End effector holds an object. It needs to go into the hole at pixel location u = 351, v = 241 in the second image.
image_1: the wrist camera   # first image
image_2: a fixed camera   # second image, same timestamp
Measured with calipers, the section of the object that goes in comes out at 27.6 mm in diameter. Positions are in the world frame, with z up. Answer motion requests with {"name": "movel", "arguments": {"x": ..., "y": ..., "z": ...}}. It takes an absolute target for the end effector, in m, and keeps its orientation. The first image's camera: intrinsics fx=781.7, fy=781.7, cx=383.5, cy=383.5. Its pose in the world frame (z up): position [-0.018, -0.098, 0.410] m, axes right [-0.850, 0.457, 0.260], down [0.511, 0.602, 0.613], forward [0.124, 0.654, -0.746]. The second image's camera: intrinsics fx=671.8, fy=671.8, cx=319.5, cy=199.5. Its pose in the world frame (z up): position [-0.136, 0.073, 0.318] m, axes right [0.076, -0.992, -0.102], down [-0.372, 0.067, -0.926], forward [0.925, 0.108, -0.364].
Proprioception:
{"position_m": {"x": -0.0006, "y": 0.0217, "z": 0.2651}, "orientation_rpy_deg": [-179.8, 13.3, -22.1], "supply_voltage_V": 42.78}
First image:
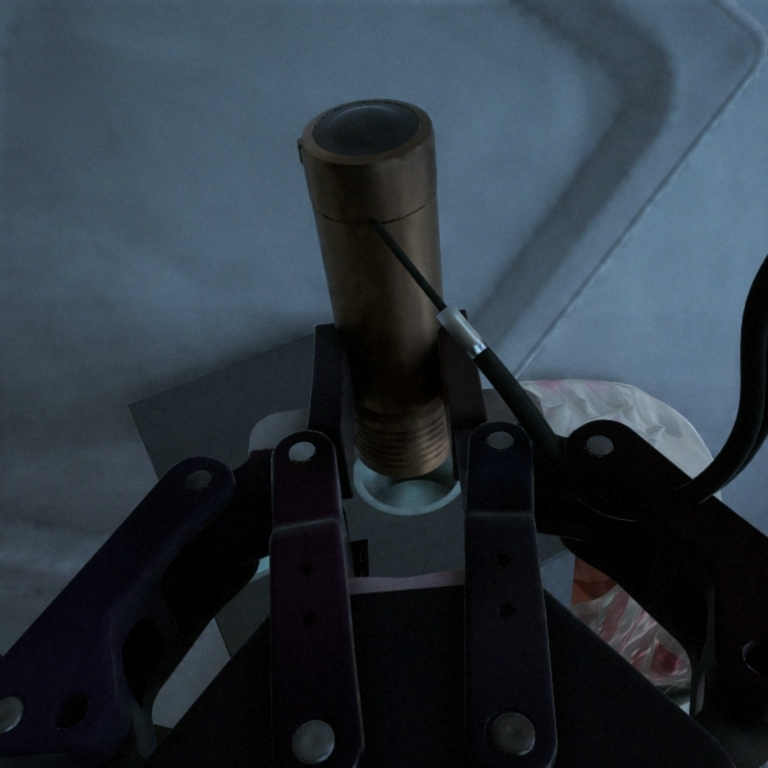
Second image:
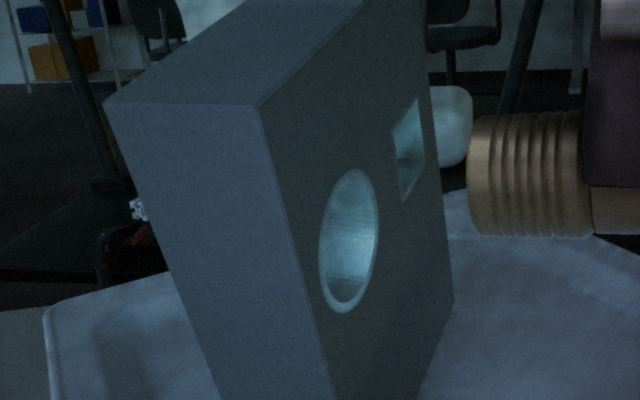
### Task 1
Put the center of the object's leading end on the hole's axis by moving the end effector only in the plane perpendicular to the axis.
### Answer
{"name": "movel", "arguments": {"x": -0.0046, "y": 0.0233, "z": 0.2470}}
